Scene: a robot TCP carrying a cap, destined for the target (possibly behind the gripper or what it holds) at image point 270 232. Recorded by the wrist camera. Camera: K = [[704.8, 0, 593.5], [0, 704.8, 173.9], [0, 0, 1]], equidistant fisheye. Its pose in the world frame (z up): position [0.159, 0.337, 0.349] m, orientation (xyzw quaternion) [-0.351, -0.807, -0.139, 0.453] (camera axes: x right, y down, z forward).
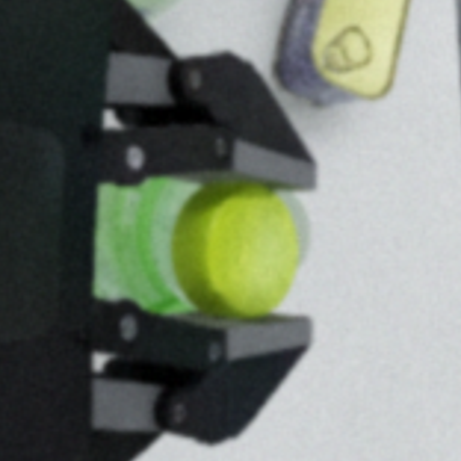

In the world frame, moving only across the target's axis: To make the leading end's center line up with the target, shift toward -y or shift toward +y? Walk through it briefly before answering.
Move toward the bottom of the picture ≈ -3.6 mm, along [0.71, 0.71, 0.00]
Move further from the camera ≈ 22.0 mm, along [-0.71, 0.71, 0.00]
y: -3.6 × 0.71 + 22.0 × 0.71 = 13.1 mm
=> +y
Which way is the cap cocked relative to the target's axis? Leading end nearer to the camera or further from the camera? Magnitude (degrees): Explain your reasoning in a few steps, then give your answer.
If it were straight, the cap would be seen about 26° from end-on
It's seen about 41° from end-on
Its rear end leans 41 - 26 = 15° further from the camera, so its leading end points nearer to the camera
=> 15° nearer
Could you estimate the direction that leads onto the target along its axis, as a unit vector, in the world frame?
[0.00, 0.00, -1.00]
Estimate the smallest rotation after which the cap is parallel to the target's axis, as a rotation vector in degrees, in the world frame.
[12, 9, 0]
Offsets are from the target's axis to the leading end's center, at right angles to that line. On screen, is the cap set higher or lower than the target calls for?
lower
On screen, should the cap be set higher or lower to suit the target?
higher
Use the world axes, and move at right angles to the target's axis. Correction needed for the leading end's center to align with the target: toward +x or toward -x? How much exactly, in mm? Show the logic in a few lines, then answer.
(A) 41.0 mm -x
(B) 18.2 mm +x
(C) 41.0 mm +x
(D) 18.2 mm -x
Move toward the bottom of the picture ≈ -3.6 mm, along [0.71, 0.71, 0.00]
Move further from the camera ≈ 22.0 mm, along [-0.71, 0.71, 0.00]
x: -3.6 × 0.71 + 22.0 × -0.71 = -18.2 mm
=> D
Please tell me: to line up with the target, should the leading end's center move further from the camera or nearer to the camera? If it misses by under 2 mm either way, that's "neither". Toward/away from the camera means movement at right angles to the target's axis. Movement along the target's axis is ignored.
further
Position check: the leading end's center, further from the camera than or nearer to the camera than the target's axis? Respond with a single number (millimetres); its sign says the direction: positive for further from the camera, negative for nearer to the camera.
-22.0
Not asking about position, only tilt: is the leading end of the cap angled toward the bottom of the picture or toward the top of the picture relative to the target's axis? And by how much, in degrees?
2° up
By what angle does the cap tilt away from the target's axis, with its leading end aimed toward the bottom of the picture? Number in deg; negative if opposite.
-2
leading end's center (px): [222, 249]
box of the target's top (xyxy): [227, 182, 310, 281]
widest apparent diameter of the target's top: 100 px
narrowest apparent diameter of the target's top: 82 px
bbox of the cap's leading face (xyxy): [170, 181, 269, 317]
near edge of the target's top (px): [227, 234]
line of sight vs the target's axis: 30°
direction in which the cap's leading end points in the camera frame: [-0.95, 0.05, 0.32]
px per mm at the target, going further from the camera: 3.2
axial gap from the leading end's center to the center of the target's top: 15.2 mm
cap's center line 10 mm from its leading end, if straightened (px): [242, 249]
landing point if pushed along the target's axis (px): [196, 250]
